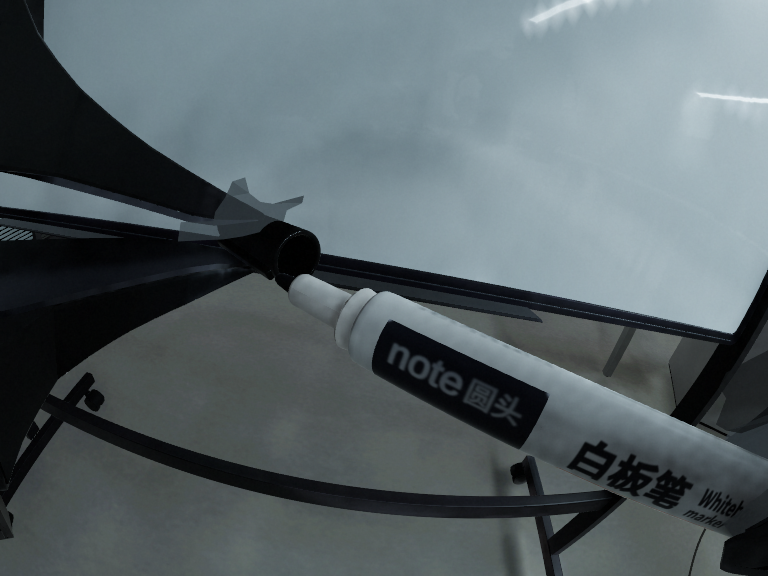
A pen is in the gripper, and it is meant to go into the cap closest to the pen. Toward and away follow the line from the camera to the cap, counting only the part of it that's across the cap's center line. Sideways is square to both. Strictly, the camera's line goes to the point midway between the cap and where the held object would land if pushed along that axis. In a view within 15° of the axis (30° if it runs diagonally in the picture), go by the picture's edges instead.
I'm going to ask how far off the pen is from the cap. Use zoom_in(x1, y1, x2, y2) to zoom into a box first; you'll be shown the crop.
zoom_in(150, 120, 380, 350)
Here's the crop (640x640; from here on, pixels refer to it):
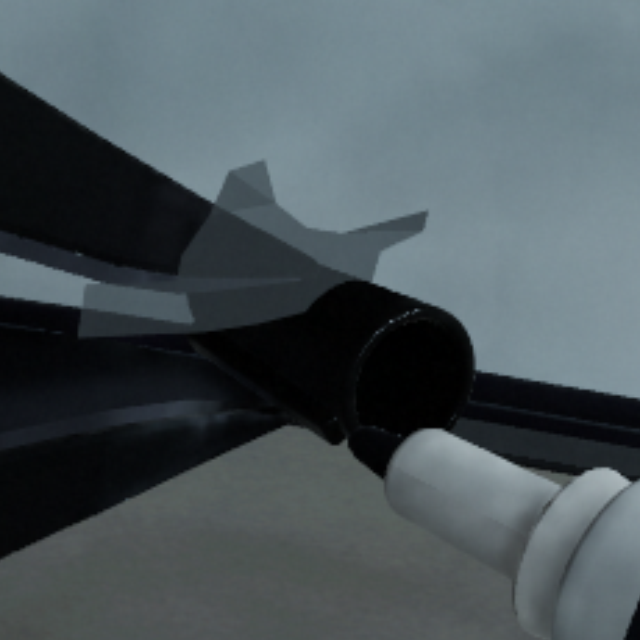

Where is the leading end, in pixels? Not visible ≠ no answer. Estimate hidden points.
(352, 436)

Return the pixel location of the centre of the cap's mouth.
(413, 386)

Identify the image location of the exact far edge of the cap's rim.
(454, 412)

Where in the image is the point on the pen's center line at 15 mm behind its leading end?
(488, 508)

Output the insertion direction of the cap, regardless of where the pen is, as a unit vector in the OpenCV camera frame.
[-0.74, -0.37, 0.56]

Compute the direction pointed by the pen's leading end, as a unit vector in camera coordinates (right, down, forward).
[-0.82, -0.37, 0.43]

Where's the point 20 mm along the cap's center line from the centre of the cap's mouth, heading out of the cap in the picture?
(572, 473)

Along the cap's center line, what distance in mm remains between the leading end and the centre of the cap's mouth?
3 mm

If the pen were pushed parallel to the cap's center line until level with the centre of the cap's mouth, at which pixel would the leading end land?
(335, 424)

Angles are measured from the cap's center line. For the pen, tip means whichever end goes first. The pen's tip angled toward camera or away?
toward

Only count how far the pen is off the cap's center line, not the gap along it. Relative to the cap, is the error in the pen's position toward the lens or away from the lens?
Toward the lens

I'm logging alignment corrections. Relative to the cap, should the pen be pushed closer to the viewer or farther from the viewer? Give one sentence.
It should be pushed farther from the viewer.
